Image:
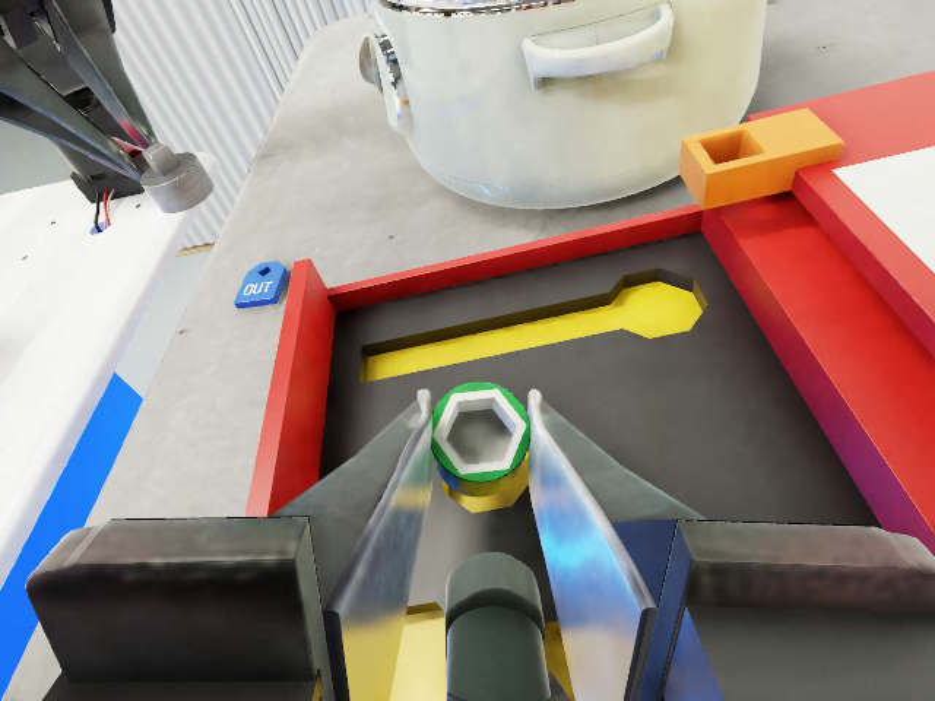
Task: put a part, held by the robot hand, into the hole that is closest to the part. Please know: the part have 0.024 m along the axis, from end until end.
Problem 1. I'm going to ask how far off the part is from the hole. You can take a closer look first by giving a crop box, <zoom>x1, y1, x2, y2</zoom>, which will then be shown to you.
<zoom>370, 350, 580, 560</zoom>
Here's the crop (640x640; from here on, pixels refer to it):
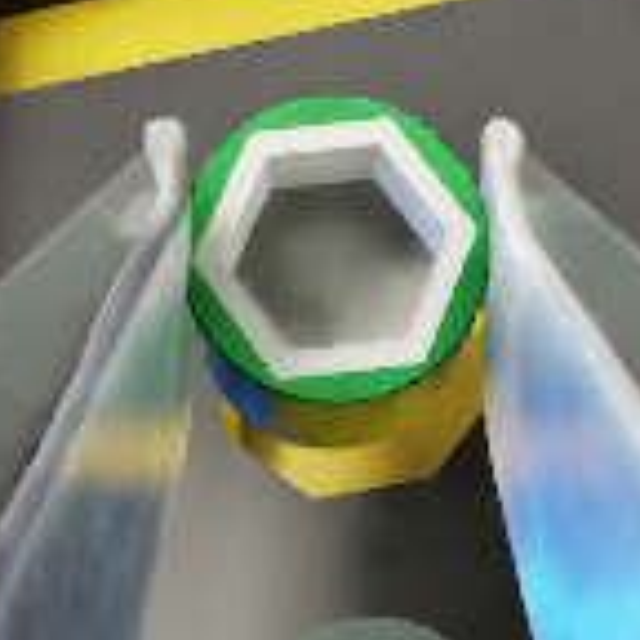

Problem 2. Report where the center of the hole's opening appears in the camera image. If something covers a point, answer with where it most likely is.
(356, 357)

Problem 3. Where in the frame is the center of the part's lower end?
(329, 314)

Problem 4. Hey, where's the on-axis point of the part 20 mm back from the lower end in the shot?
(334, 258)

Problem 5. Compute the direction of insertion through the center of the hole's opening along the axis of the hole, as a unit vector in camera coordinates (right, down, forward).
[0.21, 0.64, 0.74]

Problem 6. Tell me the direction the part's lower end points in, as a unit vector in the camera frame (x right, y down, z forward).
[0.00, 0.37, 0.93]

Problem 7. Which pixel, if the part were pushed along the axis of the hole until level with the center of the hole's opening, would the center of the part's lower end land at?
(348, 362)

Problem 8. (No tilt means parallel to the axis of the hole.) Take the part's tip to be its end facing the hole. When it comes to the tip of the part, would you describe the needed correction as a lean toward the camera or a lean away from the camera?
Toward

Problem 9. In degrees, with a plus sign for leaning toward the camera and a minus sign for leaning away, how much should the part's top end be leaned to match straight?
-22°

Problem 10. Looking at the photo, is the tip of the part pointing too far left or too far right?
It's pointing too far left.

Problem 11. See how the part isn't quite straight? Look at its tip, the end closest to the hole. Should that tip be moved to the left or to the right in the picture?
Right
